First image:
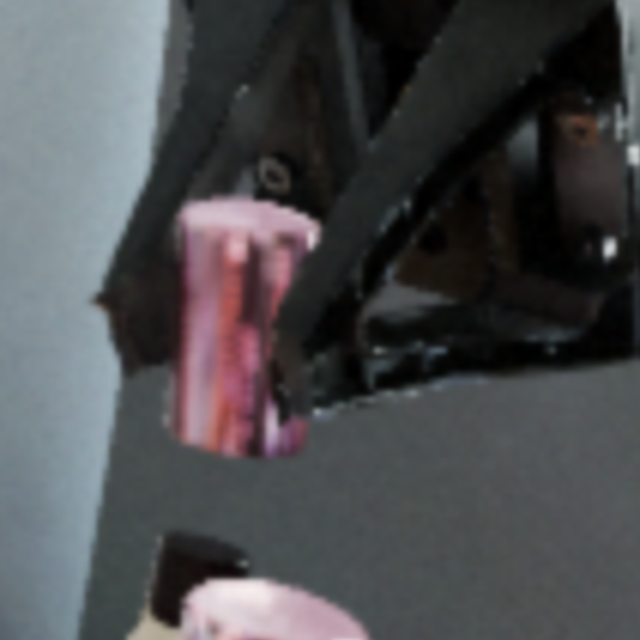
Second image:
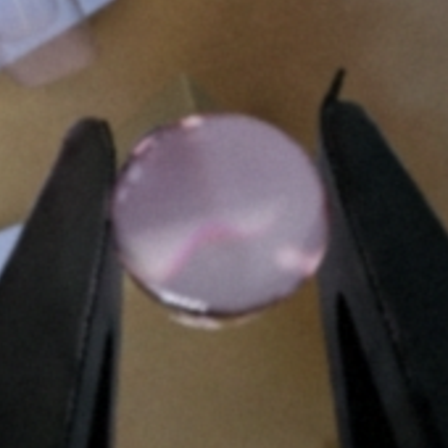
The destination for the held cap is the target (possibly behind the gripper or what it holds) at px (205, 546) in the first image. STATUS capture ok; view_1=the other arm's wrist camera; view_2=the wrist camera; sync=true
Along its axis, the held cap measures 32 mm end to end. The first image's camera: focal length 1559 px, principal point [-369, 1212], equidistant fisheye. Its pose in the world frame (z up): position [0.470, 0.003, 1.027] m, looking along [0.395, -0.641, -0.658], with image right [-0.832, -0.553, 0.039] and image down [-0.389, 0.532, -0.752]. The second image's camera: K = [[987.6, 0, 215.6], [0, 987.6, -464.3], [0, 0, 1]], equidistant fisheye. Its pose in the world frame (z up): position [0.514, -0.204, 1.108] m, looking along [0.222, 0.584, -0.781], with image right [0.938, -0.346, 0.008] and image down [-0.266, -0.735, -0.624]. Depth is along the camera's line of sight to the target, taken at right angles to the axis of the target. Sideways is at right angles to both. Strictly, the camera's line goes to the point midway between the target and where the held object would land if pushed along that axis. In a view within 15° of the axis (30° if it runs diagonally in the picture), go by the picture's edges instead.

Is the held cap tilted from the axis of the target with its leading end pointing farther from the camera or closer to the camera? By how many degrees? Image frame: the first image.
Farther, 7°

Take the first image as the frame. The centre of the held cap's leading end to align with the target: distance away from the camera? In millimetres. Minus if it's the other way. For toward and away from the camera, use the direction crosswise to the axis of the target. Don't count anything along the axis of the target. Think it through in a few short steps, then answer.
Leading end at [236, 435], target at [205, 546]
Gap along the axis ≈ 13.7 mm
Pushed straight on, it lands at [218, 530]
Its miss has a component of 18.9 px farther from the camera
Scale that way ≈ 1.73 px/mm
Offset = 18.9 / 1.73 = 10.9 mm
=> -10.9

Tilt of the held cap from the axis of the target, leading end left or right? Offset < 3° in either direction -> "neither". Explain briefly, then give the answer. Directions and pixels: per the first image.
Leading end at [236, 435]
30 mm back along its center line: [250, 219]
If it were straight, that would be at [272, 220]
The difference has a component of 21.8 px left
At about 7.88 px/mm, that's 21.8 / 7.88 = 2.8 mm
Its back end leans asin(2.8 / 30) = 5° that way, so its leading end points right
=> Right
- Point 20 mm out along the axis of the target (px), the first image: [233, 400]
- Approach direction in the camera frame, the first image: [-0.04, 0.75, 0.66]
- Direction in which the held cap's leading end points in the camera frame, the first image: [0.09, 0.69, 0.72]
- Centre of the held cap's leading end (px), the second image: [214, 248]
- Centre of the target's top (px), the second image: [175, 169]
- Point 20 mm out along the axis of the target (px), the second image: [169, 163]
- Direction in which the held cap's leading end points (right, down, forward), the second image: [-0.02, 0.74, 0.67]
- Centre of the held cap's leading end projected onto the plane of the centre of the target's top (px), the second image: [213, 243]

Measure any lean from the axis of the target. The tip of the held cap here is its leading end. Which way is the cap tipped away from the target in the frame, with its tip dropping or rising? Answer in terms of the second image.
dropping

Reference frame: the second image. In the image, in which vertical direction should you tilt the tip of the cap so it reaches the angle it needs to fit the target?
Up
